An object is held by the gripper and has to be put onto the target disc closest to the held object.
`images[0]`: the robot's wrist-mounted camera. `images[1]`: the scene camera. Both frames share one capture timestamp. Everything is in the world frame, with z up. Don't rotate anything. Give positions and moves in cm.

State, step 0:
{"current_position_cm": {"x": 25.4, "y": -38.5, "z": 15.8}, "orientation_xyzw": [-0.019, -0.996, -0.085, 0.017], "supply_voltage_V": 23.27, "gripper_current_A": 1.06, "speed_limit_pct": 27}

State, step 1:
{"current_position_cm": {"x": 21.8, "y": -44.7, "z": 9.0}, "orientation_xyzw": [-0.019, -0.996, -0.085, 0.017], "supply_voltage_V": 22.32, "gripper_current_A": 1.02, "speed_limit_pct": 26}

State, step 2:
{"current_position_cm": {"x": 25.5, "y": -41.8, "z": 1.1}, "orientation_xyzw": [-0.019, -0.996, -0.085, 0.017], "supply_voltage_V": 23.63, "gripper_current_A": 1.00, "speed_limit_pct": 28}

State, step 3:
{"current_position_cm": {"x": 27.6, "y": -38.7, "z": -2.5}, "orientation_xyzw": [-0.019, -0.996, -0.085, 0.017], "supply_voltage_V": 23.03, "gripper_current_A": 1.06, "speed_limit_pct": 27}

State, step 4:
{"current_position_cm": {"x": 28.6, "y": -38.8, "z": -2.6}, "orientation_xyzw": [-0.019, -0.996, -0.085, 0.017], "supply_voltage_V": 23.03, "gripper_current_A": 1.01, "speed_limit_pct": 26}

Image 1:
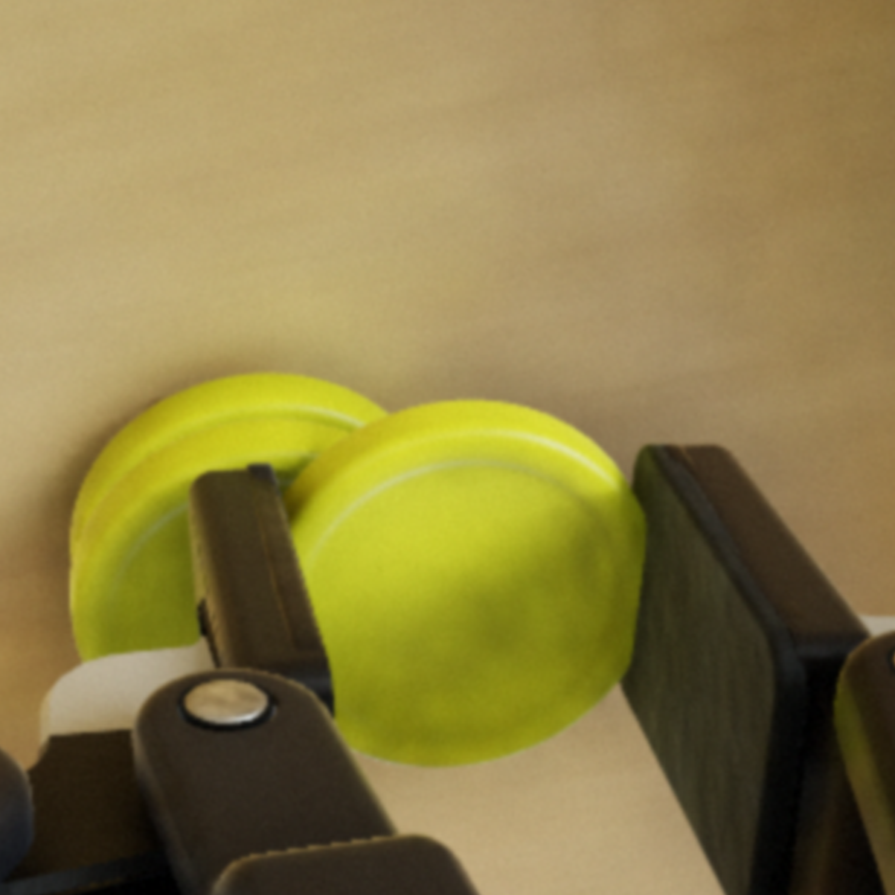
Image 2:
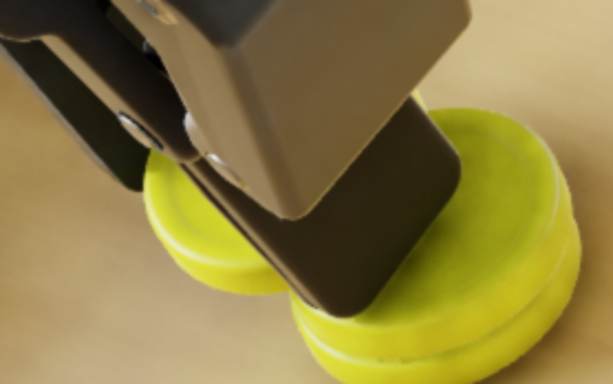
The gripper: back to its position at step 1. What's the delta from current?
{"x": -6.8, "y": -5.9, "z": 11.6}

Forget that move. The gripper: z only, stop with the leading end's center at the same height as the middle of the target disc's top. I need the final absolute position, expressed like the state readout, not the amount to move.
{"x": 28.6, "y": -38.8, "z": -2.8}

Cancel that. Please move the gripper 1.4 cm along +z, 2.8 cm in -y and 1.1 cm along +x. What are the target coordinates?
{"x": 29.7, "y": -41.6, "z": -1.2}
